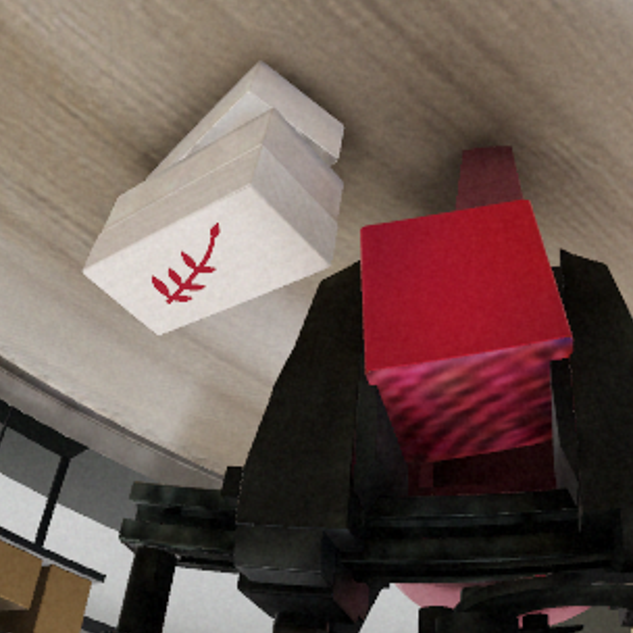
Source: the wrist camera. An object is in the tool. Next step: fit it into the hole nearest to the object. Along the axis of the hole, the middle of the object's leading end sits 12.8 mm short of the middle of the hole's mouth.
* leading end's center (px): [474, 383]
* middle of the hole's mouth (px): [498, 413]
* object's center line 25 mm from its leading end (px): [458, 291]
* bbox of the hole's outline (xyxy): [419, 344, 582, 487]
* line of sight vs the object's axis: 34 degrees
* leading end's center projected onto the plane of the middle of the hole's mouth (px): [480, 418]
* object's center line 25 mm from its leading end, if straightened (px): [459, 294]
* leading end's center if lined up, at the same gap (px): [493, 378]

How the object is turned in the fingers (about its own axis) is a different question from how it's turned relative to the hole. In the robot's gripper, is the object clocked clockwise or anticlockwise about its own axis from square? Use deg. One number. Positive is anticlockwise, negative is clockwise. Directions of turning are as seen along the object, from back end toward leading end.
+8

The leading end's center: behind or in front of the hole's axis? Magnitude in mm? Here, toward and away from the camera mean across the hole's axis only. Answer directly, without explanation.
in front, 0.5 mm

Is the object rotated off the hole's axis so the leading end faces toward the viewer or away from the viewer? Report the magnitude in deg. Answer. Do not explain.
toward, 1 degree

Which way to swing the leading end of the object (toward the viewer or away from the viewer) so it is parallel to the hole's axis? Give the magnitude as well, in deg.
away, 1 degree

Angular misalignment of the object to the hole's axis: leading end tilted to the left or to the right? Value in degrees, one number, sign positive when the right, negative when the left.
0

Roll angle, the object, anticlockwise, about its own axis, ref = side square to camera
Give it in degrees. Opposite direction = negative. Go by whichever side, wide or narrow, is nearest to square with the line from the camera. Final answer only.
0

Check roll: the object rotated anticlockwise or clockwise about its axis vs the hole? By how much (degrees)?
anticlockwise, 8 degrees

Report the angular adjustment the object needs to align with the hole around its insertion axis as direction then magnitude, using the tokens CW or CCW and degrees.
CW 8

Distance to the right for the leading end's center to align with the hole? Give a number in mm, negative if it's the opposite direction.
+3.5

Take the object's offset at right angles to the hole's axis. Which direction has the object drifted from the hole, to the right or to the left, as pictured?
It has drifted to the left.
